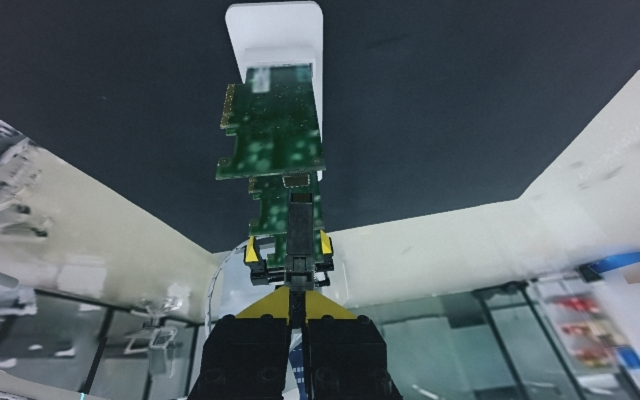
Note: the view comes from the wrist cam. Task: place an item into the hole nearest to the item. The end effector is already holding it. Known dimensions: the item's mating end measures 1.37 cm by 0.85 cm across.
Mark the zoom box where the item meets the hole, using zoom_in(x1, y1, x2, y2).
zoom_in(260, 150, 410, 300)
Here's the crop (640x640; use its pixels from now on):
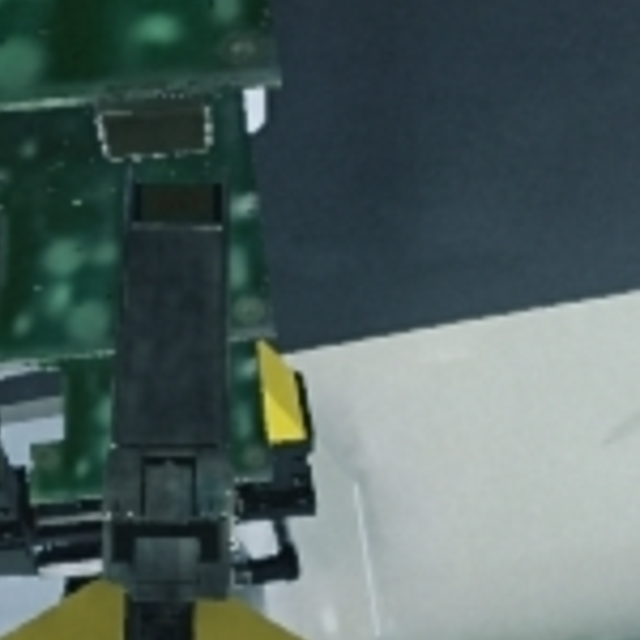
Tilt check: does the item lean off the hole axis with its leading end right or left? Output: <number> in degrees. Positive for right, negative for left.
5
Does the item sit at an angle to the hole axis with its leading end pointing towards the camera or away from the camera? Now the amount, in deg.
0 degrees
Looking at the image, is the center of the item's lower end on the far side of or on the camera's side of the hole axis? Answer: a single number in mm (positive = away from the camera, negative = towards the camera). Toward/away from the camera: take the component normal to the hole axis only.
0.2
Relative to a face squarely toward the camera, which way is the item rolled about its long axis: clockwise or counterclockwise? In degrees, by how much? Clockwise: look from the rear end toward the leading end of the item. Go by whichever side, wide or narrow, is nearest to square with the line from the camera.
Counterclockwise, 2 degrees
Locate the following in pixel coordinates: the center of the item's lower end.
[178, 178]
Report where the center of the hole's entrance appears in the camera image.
[155, 132]
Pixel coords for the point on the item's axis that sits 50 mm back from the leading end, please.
[167, 552]
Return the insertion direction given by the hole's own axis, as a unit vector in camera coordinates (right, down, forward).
[-0.10, -0.82, 0.56]
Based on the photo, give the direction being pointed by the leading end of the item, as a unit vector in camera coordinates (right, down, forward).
[-0.02, -0.83, 0.56]
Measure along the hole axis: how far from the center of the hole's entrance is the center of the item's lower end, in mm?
7.9 mm
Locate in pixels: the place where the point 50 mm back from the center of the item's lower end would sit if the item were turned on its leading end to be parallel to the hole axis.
[207, 549]
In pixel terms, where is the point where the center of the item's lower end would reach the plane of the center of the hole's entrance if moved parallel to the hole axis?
[175, 132]
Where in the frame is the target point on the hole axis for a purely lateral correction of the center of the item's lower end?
[158, 178]
